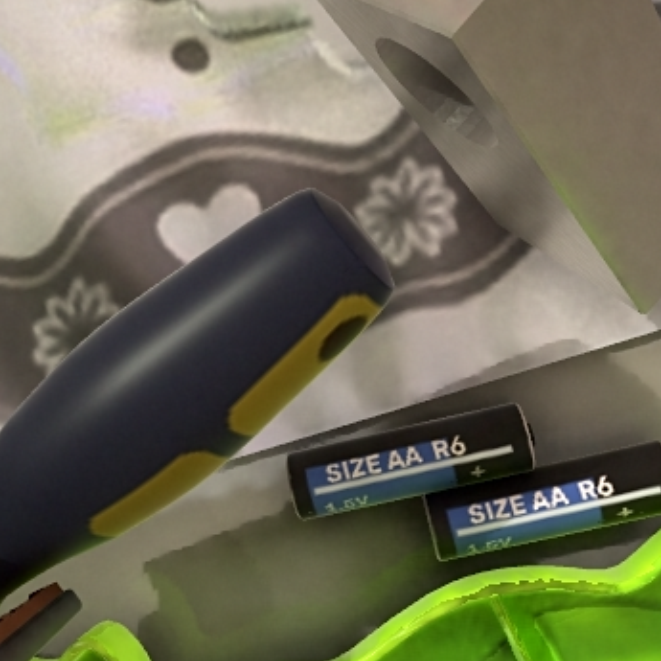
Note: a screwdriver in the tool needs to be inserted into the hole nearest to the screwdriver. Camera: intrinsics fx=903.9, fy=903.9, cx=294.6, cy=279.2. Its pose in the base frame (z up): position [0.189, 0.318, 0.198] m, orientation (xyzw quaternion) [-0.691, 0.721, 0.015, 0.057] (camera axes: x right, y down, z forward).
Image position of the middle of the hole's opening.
(435, 93)

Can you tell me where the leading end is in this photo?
(361, 231)

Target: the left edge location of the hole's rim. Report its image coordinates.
(374, 40)

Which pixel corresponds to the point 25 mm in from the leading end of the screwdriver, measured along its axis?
(238, 333)

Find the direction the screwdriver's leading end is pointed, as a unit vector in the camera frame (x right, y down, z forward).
[0.76, -0.62, -0.19]

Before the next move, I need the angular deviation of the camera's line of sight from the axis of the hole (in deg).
77

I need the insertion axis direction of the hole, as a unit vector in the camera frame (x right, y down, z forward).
[0.66, -0.75, -0.03]

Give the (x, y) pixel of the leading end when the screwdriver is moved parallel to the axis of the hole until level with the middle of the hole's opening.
(466, 112)

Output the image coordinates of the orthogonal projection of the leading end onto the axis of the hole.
(333, 209)

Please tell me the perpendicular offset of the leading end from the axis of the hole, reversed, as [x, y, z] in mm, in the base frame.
[4.1, 4.3, -3.4]

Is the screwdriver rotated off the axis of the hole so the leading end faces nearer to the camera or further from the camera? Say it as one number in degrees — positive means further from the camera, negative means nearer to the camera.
-9

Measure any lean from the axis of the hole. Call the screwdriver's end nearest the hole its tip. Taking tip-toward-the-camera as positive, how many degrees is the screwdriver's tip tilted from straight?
9 degrees

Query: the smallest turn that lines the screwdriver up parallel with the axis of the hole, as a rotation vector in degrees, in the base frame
[6, 6, 10]

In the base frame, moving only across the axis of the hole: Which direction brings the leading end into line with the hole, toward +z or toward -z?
-z

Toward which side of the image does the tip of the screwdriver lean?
Right

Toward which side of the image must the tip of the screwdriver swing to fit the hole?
Left

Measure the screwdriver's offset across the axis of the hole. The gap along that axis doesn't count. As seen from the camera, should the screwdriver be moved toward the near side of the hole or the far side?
far

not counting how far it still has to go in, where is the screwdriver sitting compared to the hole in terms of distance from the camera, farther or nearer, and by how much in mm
nearer, 4.1 mm

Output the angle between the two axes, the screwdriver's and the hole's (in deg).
13
